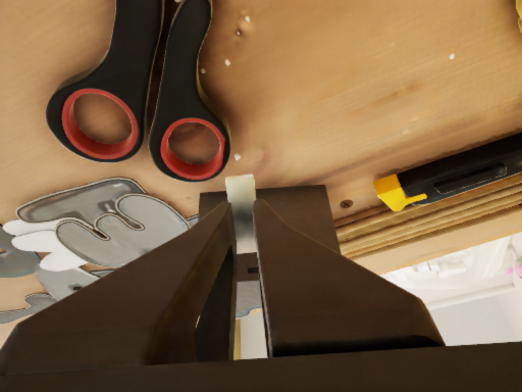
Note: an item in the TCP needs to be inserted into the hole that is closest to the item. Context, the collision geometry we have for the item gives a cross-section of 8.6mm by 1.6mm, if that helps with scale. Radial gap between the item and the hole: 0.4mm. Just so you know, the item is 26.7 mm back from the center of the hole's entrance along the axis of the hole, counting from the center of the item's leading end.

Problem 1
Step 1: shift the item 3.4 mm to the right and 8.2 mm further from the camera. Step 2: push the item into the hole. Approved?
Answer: Not yet. Swing the item's tail end 14° nearer to the camera, pivoting on its leading end. Then make that move, and slide it straight in.
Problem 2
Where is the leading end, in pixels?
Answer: (248, 251)
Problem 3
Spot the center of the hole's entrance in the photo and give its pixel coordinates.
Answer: (259, 270)
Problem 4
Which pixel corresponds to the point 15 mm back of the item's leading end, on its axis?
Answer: (243, 216)
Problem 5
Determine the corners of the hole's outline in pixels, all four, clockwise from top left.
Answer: (247, 268), (270, 266), (271, 271), (247, 273)
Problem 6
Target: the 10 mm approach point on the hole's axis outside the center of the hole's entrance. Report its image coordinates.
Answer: (258, 256)
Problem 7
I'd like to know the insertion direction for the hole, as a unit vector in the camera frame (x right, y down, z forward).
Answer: [0.03, 0.66, 0.75]
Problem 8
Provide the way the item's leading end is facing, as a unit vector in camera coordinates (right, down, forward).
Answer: [0.08, 0.81, 0.58]
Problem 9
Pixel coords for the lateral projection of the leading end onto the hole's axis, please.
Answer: (256, 230)
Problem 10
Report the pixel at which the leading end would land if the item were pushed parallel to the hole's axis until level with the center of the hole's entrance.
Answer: (252, 289)
